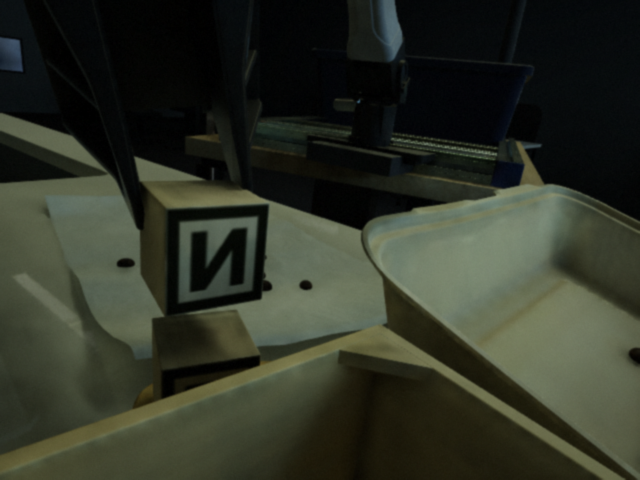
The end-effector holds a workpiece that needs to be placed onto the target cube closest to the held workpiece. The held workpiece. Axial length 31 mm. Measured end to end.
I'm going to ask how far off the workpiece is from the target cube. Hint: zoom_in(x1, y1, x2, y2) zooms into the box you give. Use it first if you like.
zoom_in(110, 140, 380, 410)
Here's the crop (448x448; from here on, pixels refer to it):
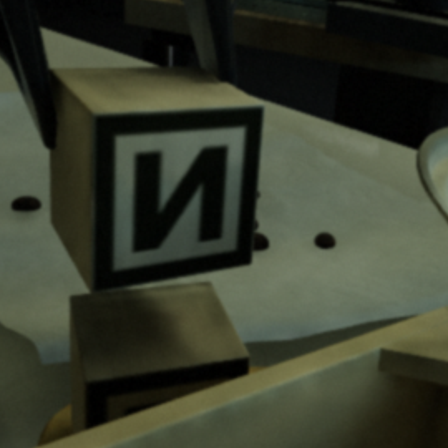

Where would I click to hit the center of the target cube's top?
(156, 323)

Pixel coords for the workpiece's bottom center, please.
(148, 244)

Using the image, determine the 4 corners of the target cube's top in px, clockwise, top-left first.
(68, 294), (211, 279), (251, 353), (83, 380)

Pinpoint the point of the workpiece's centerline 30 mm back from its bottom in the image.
(151, 89)

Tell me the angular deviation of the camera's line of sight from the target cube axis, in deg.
58.1°

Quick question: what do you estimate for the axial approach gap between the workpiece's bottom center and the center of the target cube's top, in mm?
15.6 mm

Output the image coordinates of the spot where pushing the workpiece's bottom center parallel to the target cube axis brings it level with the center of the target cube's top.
(146, 316)

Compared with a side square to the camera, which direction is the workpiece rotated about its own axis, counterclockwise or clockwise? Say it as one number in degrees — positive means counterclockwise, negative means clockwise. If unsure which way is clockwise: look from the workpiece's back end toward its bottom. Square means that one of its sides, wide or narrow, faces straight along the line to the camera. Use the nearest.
18.8

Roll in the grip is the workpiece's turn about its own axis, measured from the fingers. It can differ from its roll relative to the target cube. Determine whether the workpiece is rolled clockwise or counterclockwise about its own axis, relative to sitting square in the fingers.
Counterclockwise

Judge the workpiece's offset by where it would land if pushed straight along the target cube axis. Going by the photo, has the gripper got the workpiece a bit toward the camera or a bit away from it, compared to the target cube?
A bit away from the camera, 2.4 mm.

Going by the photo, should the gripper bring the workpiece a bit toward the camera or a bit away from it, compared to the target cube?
A bit toward the camera, 2.4 mm.

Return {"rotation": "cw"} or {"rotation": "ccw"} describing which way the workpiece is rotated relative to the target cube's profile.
{"rotation": "ccw"}

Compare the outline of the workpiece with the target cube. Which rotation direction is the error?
Counterclockwise

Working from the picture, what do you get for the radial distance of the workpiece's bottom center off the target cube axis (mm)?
3.0 mm
